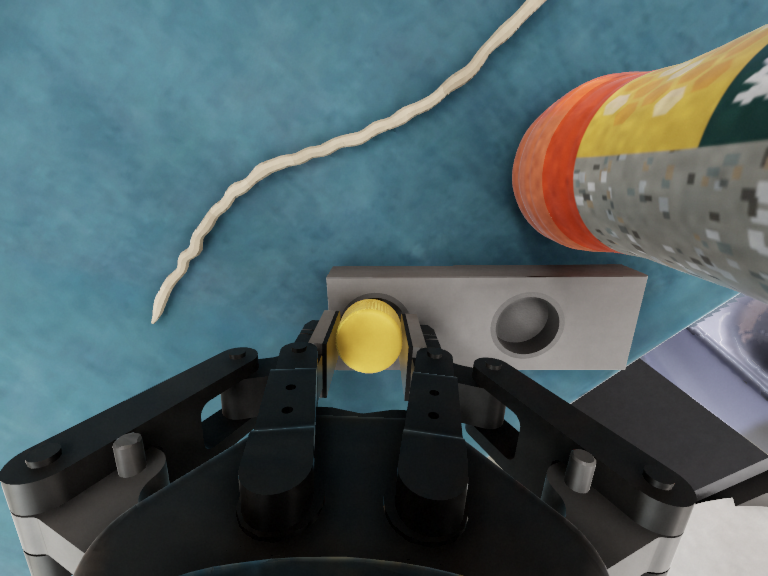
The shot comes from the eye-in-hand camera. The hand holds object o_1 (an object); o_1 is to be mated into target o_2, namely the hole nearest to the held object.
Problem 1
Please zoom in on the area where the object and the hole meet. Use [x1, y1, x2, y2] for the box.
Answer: [310, 250, 450, 390]
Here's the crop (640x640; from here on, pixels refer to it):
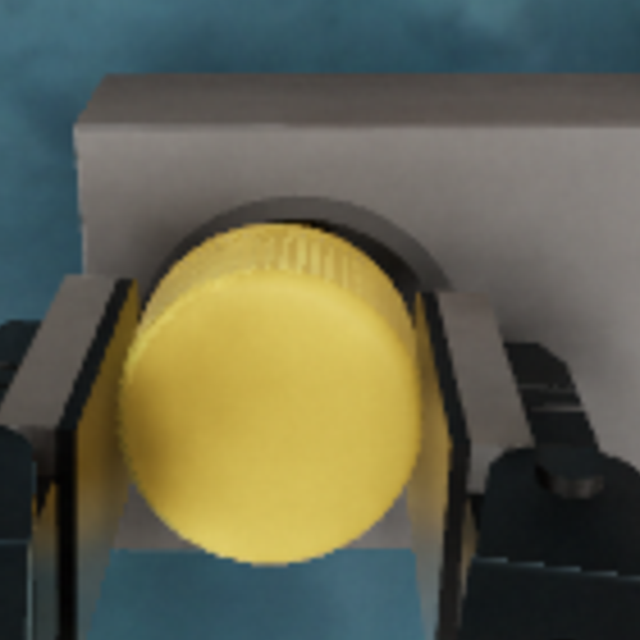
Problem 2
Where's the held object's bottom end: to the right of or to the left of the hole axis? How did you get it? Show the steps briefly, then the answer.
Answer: Leading end at (276, 361), hole at (300, 352)
Gap along the axis ≈ 3.5 mm
Pushed straight in, it lands at (278, 347)
Its miss has a component of 23.0 px to the left
Scale that way ≈ 9.43 px/mm
Offset = 23.0 / 9.43 = 2.4 mm
Answer: Left
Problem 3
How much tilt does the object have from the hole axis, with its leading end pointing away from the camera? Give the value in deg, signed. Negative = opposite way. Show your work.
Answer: Leading end at (276, 361)
20 mm back along its center line: (269, 421)
If it were straight, that would be at (264, 456)
The difference has a component of 33.9 px nearer to the camera
At about 9.72 px/mm, that's 33.9 / 9.72 = 3.5 mm
Its rear end leans asin(3.5 / 20) = 10° that way, so its leading end points further from the camera
Answer: 10
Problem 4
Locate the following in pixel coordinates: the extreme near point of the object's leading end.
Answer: (291, 224)
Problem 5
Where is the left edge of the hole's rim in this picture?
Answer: (159, 336)
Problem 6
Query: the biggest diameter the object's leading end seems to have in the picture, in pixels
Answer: 280 px
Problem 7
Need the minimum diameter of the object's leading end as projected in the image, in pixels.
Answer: 270 px
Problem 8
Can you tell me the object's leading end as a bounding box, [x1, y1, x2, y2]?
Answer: [137, 224, 416, 495]
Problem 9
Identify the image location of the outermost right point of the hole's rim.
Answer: (441, 367)
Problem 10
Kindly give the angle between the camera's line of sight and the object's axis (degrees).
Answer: 16°
